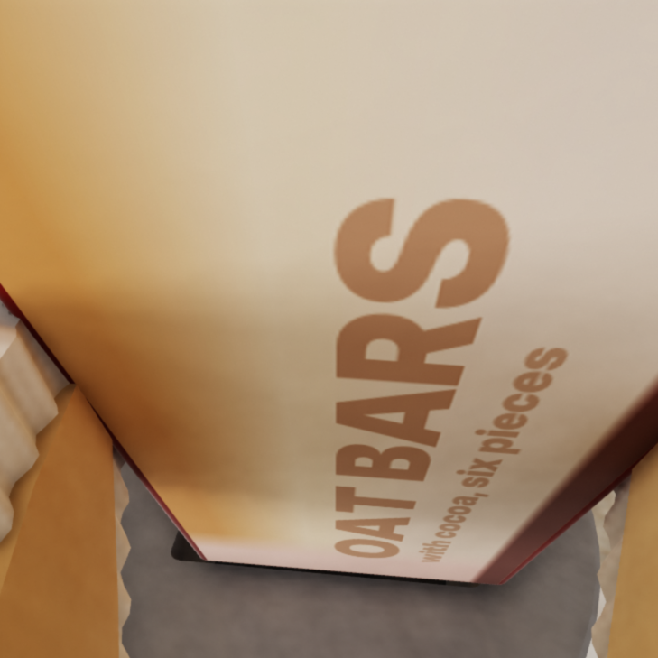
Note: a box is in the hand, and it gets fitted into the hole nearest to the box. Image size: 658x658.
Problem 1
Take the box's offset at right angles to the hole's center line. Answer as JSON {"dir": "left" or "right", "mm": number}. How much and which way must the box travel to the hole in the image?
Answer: {"dir": "left", "mm": 5.2}
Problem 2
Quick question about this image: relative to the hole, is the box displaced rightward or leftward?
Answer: It's displaced rightward.
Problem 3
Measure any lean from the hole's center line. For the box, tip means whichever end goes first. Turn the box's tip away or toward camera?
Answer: toward
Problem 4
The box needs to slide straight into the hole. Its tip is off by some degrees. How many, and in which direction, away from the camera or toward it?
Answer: 11 degrees, away from the camera.
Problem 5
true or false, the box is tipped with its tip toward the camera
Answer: false
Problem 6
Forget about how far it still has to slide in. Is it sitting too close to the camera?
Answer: Yes
